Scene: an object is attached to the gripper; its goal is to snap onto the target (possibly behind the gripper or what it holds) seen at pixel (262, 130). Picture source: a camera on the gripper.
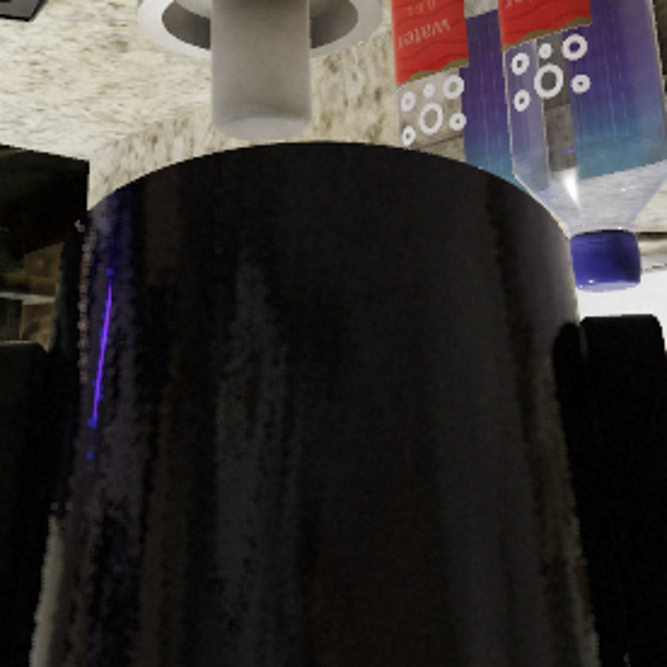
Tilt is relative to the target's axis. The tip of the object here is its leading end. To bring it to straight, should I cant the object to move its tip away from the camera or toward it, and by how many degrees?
Tip toward the camera, 18°
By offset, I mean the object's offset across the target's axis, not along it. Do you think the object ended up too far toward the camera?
Yes
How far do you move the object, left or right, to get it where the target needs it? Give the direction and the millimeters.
5.7 mm left
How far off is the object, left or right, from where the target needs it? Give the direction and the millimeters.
5.7 mm right
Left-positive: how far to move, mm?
5.7 mm
